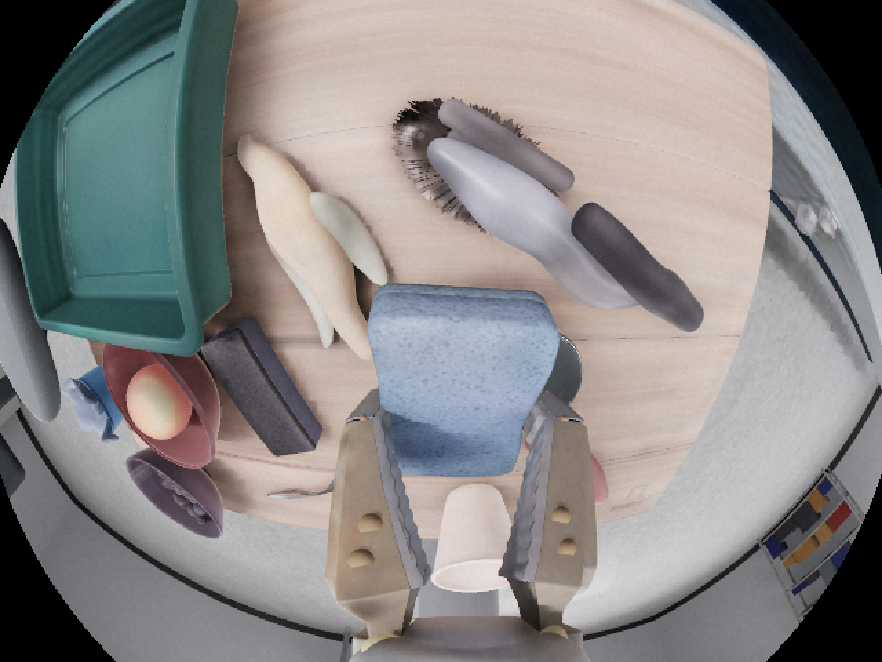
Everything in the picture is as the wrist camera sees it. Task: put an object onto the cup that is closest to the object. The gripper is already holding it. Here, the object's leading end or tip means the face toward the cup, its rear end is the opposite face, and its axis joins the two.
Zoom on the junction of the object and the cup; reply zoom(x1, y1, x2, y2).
zoom(190, 210, 610, 630)
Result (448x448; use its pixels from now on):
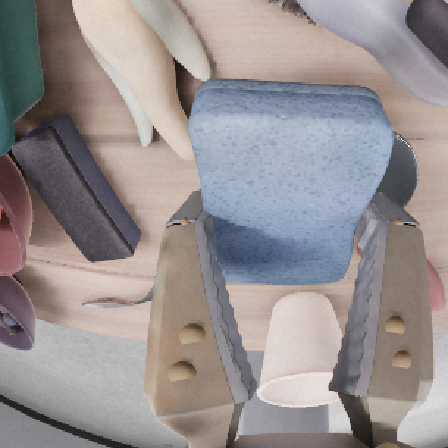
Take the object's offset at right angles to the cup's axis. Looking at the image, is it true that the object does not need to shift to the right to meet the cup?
No
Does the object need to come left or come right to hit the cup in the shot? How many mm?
Right, 31.9 mm
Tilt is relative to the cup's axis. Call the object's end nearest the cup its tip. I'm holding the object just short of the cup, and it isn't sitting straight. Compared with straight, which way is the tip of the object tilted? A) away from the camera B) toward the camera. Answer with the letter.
B
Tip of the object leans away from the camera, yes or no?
No
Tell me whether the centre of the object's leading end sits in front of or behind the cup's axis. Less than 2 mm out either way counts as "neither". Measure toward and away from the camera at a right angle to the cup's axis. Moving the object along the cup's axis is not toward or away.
in front
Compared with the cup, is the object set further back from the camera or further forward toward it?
Further forward
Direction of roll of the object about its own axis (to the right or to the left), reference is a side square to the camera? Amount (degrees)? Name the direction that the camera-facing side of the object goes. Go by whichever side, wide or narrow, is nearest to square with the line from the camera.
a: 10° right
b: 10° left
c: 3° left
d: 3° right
d
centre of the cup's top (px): (356, 187)
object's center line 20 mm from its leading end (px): (287, 230)
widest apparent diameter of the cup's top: 134 px
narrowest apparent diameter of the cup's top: 105 px
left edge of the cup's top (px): (290, 202)
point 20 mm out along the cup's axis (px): (365, 212)
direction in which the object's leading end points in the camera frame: [0.01, -0.65, 0.76]
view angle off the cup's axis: 38°
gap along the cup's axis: 16.3 mm
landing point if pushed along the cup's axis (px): (284, 170)
